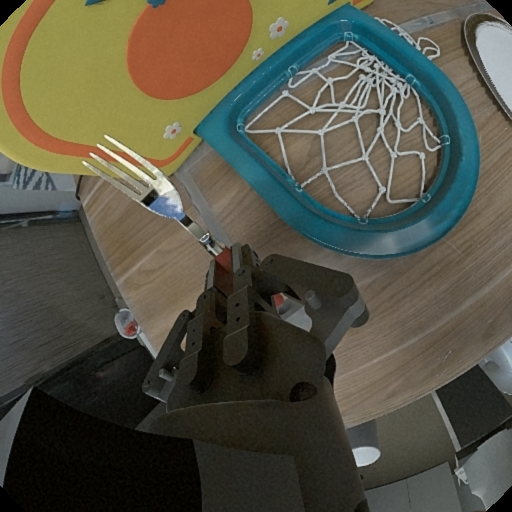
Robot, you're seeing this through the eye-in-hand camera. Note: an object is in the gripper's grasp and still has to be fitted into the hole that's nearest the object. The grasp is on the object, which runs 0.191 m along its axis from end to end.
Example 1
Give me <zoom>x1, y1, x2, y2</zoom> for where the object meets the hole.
<zoom>250, 260, 350, 360</zoom>
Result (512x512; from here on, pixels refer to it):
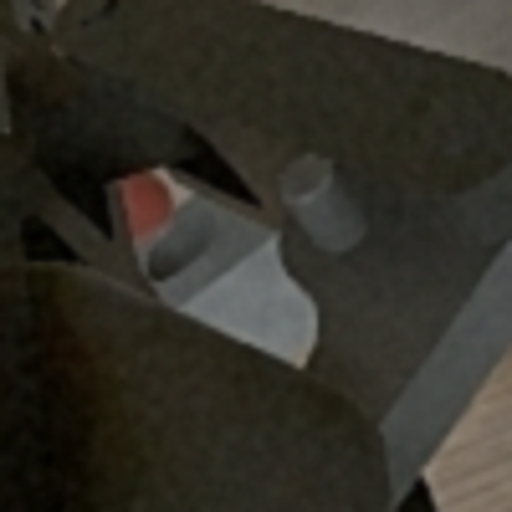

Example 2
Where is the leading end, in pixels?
[145, 226]

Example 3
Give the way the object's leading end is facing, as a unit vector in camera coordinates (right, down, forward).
[0.55, 0.56, 0.62]

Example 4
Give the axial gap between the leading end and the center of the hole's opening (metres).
0.019 m

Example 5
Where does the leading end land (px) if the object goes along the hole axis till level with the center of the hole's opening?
[205, 270]

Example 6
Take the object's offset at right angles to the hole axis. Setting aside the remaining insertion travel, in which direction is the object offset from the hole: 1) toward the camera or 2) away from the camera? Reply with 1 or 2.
1

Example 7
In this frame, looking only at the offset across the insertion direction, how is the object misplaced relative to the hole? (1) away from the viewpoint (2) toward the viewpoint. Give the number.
2
